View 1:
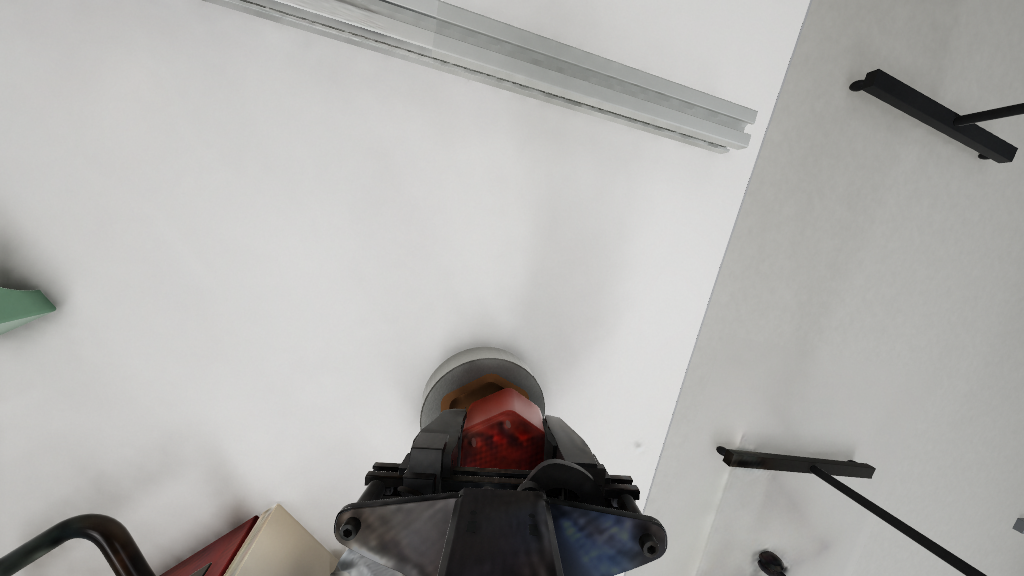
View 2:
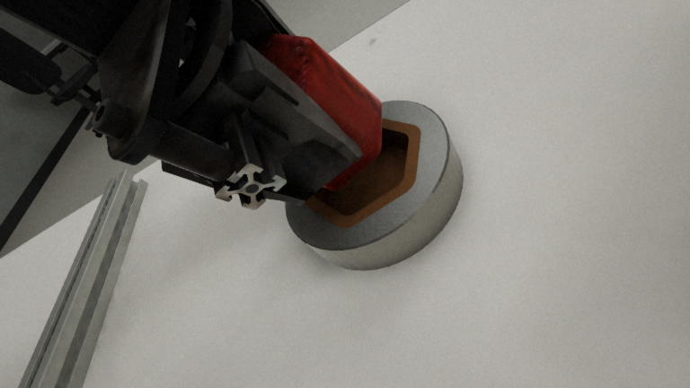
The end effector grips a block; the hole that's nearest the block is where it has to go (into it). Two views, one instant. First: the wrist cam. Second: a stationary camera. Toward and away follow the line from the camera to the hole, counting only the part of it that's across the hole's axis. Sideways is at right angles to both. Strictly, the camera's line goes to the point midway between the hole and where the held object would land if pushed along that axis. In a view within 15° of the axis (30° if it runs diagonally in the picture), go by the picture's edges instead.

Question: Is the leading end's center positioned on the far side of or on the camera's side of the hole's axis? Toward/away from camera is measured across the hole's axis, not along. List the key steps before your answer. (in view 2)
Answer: View 2: leading end at [340, 139], hole at [358, 166]
View 1: leading end at [503, 425], hole at [485, 417]
Let g be the gap along the axis, d the offset away from view 2's camera, and s the offset to the right in view 2
s ≈ 1.2 mm
In view 2 it looks 12.6 mm out along the axis: 0.76 g + 0.65 d = 12.6
In view 1 it looks 8.7 mm across the axis (right is positive): 0.99 d - 0.13 s = 8.7
Solving: g = 8.9 mm, d = 8.9 mm
Answer: far side
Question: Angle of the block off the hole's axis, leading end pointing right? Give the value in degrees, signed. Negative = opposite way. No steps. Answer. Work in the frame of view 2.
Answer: 14
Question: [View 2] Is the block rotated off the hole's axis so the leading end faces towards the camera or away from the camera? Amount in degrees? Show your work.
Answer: Leading end at [340, 139]
10 mm back along its center line: [324, 129]
If it were straight, that would be at [327, 122]
The difference has a component of 2.5 px towards the camera
At about 1.43 px/mm, that's 2.5 / 1.43 = 1.7 mm
Its tail end leans asin(1.7 / 10) = 10° that way, so its leading end points away from the camera
Answer: away, 10°
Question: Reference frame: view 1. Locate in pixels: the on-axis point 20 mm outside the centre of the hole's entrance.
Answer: [490, 439]
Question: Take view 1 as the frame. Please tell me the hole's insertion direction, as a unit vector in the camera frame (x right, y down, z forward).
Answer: [-0.22, -0.19, 0.96]
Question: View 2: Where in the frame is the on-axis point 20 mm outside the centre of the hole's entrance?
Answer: [331, 133]
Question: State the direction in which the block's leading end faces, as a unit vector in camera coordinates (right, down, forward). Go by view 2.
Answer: [0.60, 0.27, 0.75]
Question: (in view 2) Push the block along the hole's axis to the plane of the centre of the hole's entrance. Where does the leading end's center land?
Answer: [351, 153]
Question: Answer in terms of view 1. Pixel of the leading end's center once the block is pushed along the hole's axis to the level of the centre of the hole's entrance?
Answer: [500, 416]
